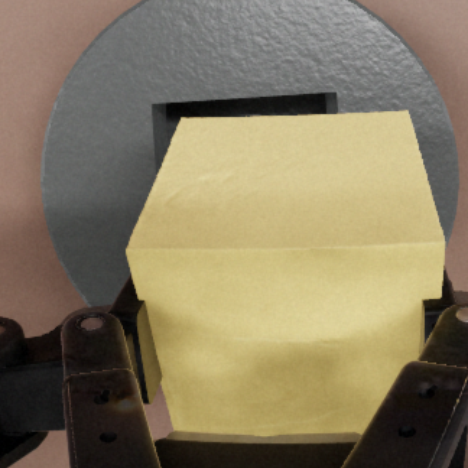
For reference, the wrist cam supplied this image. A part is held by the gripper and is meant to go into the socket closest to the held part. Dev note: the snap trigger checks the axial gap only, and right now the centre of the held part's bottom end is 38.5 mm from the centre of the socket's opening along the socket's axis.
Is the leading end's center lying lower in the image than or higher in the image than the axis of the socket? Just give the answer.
higher
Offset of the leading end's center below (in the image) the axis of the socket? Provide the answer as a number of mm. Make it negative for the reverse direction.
-0.9
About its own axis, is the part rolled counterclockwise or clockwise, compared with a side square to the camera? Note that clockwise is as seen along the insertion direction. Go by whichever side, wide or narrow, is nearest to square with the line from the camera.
counterclockwise
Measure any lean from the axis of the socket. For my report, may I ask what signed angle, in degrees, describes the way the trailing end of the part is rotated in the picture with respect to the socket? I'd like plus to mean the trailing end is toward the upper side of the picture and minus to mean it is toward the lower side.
-23°
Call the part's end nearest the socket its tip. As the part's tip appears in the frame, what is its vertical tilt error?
Tip tilted up
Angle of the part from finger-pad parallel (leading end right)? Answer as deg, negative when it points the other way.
0
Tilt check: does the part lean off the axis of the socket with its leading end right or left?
right
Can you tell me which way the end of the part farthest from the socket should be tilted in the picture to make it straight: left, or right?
Right
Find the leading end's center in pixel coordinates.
(299, 207)
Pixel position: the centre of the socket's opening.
(249, 187)
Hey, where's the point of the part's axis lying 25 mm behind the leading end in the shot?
(296, 260)
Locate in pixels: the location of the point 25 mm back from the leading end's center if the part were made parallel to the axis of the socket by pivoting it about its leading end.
(306, 226)
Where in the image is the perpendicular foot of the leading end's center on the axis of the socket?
(249, 210)
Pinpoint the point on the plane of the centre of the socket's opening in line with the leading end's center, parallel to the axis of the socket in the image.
(291, 185)
